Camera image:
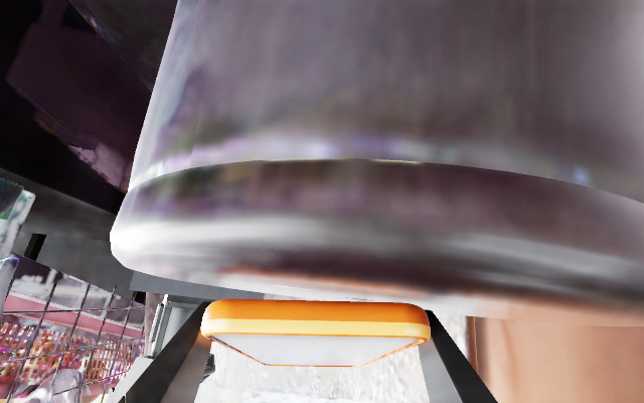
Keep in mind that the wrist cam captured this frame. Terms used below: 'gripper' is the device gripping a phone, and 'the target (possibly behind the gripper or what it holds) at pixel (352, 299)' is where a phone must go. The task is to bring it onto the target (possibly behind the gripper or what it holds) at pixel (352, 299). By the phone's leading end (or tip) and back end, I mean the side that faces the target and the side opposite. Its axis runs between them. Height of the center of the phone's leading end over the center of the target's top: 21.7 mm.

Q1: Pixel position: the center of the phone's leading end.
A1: [314, 334]
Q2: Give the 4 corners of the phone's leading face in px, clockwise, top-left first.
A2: [202, 294], [431, 299], [360, 350], [264, 348]
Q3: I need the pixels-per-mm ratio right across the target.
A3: 1.5
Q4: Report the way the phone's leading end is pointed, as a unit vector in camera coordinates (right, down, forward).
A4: [0.01, -0.85, 0.53]
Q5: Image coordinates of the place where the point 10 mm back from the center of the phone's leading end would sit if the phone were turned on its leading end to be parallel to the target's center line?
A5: [312, 353]
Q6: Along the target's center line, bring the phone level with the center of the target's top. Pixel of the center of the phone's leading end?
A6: [318, 294]
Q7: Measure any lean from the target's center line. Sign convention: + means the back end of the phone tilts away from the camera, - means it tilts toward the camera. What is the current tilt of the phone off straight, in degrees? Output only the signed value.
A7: -12
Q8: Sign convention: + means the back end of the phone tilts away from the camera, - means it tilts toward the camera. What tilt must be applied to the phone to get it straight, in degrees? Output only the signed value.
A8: +12
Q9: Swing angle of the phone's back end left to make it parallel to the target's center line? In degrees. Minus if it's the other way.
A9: 6
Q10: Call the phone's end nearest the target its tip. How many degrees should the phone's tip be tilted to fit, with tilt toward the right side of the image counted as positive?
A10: 6°
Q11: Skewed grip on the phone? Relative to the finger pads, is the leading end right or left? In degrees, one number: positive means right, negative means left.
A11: -1
